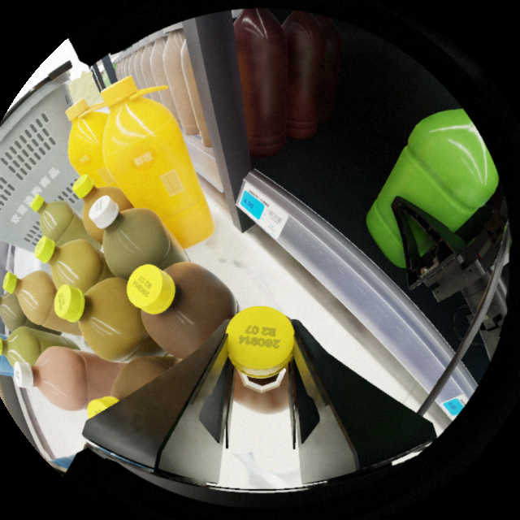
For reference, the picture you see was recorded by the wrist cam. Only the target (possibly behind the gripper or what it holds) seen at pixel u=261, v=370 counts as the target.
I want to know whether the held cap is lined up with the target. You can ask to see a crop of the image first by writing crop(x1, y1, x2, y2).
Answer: crop(170, 260, 340, 430)
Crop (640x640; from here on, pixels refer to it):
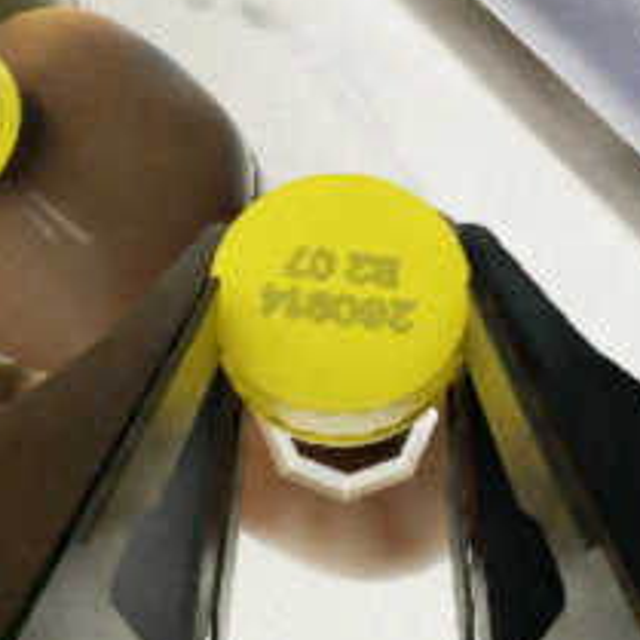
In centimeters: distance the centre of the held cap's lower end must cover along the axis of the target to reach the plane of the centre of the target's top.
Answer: Can't tell exactly when looking along the axis: about 0.00 to 1.10 cm. A side view would settle it.
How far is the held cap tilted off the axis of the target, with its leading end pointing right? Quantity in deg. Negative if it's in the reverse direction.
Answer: -1.9
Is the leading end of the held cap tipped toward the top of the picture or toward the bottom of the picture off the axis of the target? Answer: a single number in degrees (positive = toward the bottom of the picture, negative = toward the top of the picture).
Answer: 16.3
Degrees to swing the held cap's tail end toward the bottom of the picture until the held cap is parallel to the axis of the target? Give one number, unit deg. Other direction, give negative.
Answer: 16.3
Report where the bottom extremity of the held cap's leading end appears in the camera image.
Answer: [341, 446]
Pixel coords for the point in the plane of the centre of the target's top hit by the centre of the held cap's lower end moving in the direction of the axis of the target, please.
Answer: [344, 328]
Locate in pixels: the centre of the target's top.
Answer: [346, 416]
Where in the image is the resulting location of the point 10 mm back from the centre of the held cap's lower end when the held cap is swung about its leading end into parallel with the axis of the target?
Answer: [337, 326]
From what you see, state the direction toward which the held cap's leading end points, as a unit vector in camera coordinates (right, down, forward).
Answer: [0.01, 0.66, 0.75]
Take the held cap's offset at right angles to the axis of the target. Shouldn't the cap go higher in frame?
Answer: No
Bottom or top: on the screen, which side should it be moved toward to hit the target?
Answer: bottom
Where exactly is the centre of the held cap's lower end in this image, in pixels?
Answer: [341, 327]
